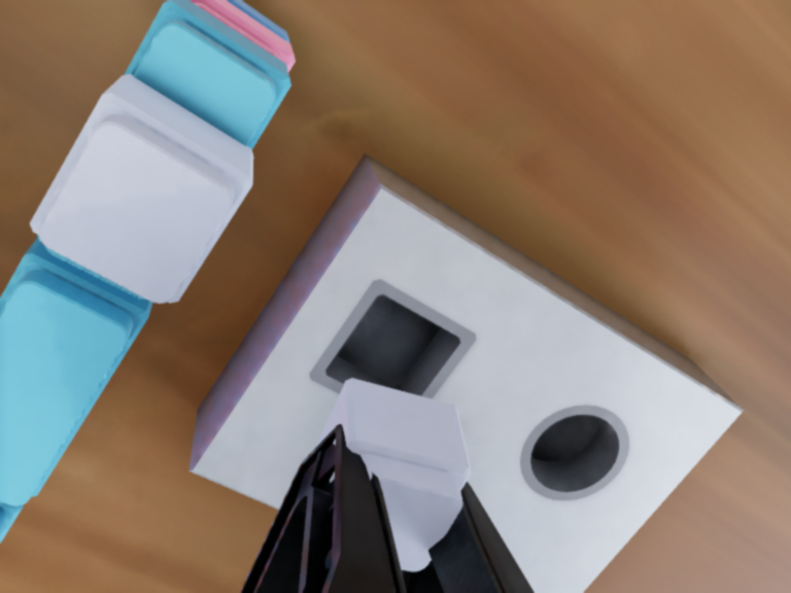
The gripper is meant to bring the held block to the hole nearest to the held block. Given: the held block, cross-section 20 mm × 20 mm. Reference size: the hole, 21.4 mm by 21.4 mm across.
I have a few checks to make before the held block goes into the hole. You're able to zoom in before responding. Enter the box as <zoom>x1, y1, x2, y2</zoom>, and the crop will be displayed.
<zoom>110, 133, 570, 593</zoom>
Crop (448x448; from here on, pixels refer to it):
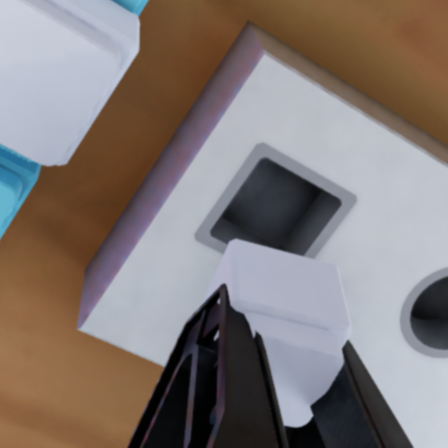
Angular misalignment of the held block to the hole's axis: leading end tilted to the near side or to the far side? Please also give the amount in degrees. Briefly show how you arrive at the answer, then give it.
Leading end at [265, 293]
20 mm back along its center line: [274, 380]
If it were straight, that would be at [283, 366]
The difference has a component of 12.4 px to the far side
At about 5.18 px/mm, that's 12.4 / 5.18 = 2.4 mm
Its back end leans asin(2.4 / 20) = 7° that way, so its leading end points to the near side
So: Near side, 7°
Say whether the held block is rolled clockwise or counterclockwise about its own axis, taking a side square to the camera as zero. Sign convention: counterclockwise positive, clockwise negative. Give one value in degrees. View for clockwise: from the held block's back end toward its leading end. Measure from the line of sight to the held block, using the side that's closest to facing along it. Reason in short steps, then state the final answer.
Across its leading end, its midline runs from [211, 280] to [317, 306]
Square to the camera, that would run from [208, 299] to [322, 287]
So it's rolled about 26° clockwise
So: -26
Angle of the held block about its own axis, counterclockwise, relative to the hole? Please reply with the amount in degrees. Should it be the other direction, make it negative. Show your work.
Across its leading end, its midline runs from [211, 280] to [317, 306]
Matched to the hole, that would run from [217, 270] to [311, 315]
So it's rolled about 13° counterclockwise
So: 13
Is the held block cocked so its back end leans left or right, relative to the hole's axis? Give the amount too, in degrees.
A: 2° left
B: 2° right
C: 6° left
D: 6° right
C
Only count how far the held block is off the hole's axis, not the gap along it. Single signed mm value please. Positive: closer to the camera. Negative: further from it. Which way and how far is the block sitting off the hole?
3.9
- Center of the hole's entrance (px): [276, 217]
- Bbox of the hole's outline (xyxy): [207, 155, 344, 275]
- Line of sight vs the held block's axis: 42°
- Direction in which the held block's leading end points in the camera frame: [-0.08, -0.52, 0.85]
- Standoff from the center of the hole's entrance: 32.2 mm
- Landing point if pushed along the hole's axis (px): [244, 210]
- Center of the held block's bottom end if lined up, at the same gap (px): [303, 301]
